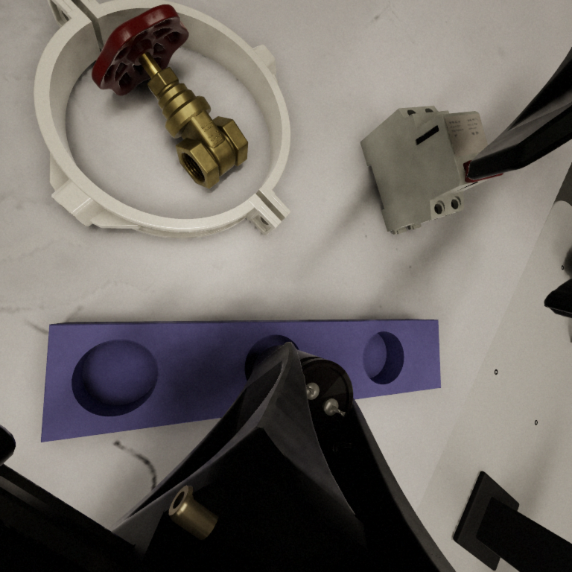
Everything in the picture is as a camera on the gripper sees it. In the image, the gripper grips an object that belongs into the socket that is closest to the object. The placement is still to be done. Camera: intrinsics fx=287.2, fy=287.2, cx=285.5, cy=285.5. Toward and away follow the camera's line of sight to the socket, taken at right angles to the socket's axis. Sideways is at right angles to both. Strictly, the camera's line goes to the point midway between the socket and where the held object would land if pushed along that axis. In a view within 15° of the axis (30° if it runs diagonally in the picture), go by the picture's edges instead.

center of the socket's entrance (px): (274,365)
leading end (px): (277,372)
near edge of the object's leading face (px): (255,359)
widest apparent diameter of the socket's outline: 64 px
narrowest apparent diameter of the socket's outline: 57 px
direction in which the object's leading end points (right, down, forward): [-0.36, 0.08, 0.93]
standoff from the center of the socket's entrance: 0.3 mm
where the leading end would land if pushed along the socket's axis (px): (277,371)

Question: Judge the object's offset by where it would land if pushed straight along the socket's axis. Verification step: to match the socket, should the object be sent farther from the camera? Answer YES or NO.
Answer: NO

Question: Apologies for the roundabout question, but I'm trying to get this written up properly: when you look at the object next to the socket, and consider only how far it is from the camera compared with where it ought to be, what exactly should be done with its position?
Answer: Move it closer to the camera

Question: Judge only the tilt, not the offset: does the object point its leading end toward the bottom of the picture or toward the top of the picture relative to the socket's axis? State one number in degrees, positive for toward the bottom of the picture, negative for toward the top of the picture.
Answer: -1

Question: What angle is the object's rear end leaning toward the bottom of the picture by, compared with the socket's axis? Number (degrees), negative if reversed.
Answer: 1

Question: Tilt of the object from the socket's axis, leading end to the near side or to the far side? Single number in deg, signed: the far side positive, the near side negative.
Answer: 1
